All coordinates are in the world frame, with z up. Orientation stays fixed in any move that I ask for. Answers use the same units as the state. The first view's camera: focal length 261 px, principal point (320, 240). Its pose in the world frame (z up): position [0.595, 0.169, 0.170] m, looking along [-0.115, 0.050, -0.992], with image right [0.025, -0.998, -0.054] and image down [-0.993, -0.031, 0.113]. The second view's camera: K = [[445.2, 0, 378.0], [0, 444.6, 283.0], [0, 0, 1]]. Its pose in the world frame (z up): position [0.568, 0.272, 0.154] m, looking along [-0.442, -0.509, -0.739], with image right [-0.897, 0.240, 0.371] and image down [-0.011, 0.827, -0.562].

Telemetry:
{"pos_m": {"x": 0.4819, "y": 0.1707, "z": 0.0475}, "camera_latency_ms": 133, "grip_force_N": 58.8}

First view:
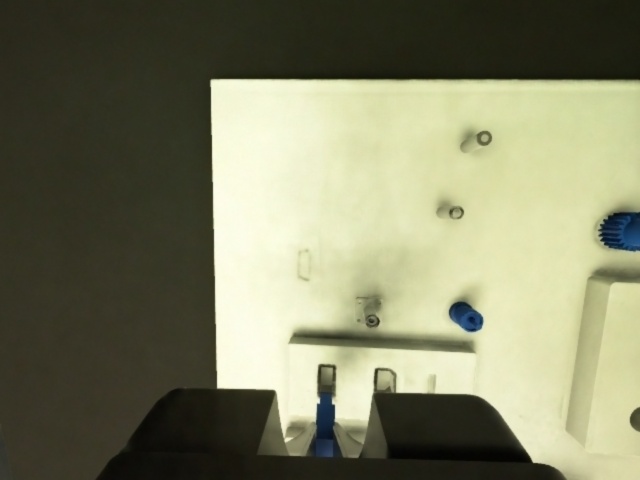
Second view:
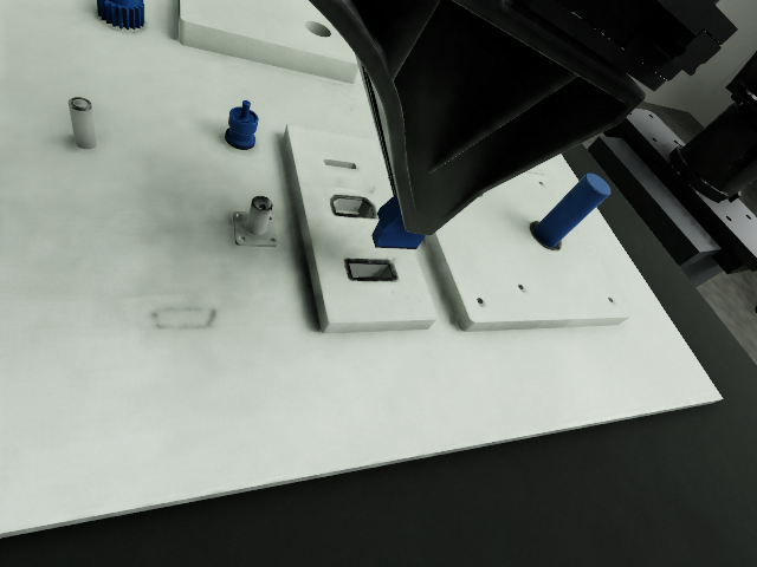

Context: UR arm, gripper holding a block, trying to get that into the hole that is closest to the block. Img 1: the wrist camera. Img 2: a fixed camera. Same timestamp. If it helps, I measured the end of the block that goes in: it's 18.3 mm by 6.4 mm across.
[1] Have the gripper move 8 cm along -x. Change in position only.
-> {"x": -0.0800, "y": 0.0000, "z": 0.0000}
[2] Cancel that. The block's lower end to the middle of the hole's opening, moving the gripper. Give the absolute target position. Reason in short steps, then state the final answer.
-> Now at {"x": 0.4819, "y": 0.1707, "z": 0.0475}
Move by {"x": 0.0024, "y": 0.0000, "z": -0.0190}
x: 0.4819 + 0.0024 = 0.4843
y: 0.1707 + 0.0000 = 0.1707
z: 0.0475 - 0.0190 = 0.0285
Answer: {"x": 0.4843, "y": 0.1707, "z": 0.0285}
